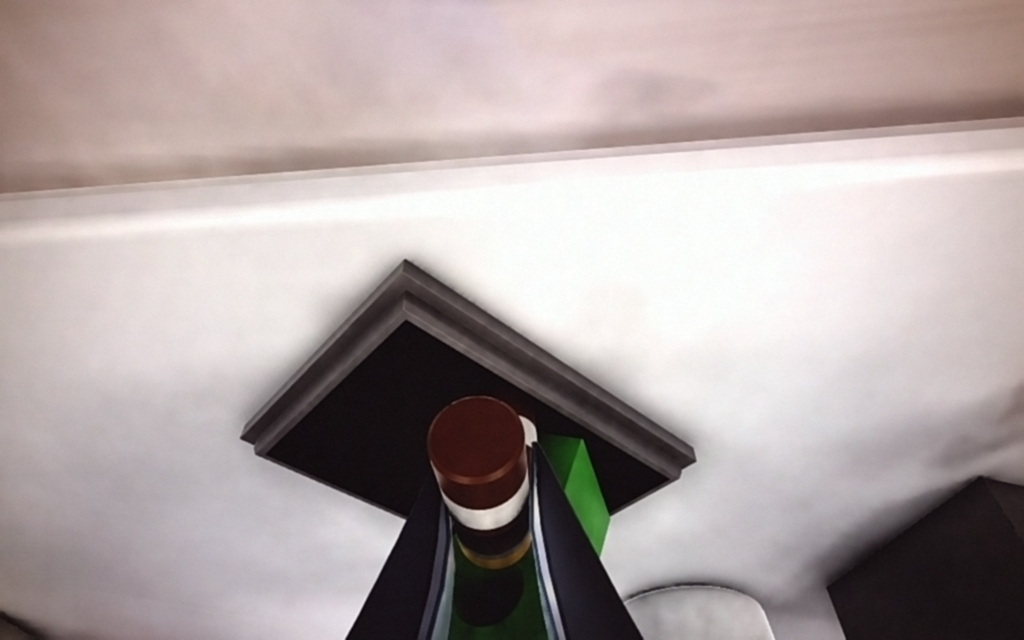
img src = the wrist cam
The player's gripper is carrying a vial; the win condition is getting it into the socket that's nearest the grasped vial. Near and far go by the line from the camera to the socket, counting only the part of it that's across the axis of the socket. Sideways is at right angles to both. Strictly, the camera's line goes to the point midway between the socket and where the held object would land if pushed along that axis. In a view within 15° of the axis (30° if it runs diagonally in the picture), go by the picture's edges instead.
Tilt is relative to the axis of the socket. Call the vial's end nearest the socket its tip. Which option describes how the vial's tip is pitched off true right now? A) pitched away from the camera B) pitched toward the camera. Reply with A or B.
A
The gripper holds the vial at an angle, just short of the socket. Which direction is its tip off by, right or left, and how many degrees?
Left, 6 degrees
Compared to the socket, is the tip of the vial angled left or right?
Left.
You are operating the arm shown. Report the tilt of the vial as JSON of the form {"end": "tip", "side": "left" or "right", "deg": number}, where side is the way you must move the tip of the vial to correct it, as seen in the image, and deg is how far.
{"end": "tip", "side": "right", "deg": 6}
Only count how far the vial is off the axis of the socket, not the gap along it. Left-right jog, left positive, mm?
8.2 mm
